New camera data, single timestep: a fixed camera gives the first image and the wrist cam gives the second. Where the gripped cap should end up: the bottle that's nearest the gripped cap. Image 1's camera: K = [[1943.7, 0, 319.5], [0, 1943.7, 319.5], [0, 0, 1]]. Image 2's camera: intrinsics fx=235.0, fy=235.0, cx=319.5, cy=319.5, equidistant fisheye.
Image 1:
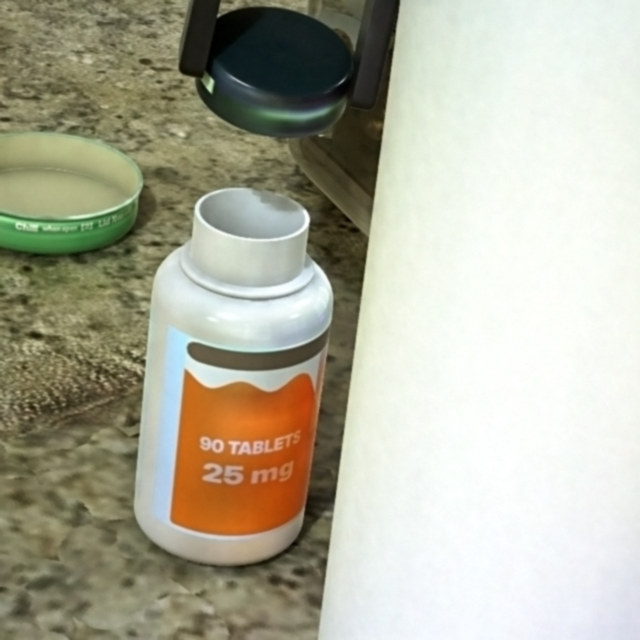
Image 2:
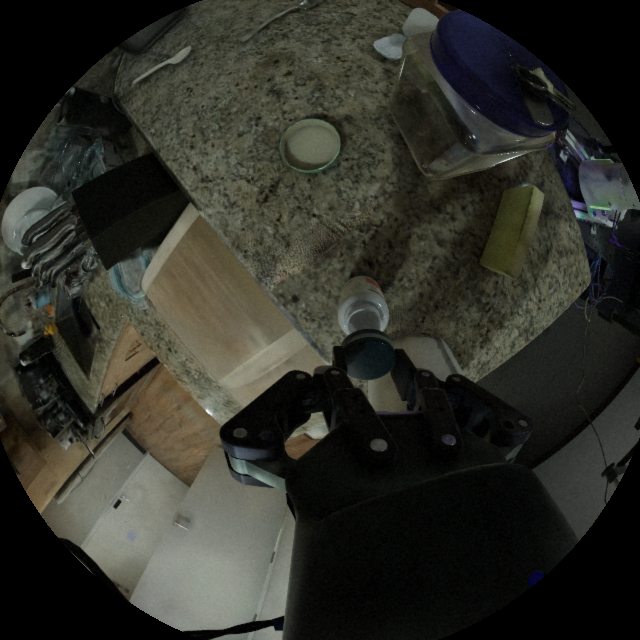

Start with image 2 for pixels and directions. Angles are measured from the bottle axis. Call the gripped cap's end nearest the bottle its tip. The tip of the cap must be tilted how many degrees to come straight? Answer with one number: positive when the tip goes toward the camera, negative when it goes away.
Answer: -14°

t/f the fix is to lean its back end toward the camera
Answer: true

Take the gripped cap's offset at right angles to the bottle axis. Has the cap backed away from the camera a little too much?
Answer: Yes

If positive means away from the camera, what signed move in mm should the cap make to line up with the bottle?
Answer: -3.2 mm

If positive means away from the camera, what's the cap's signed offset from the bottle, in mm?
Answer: +3.2 mm
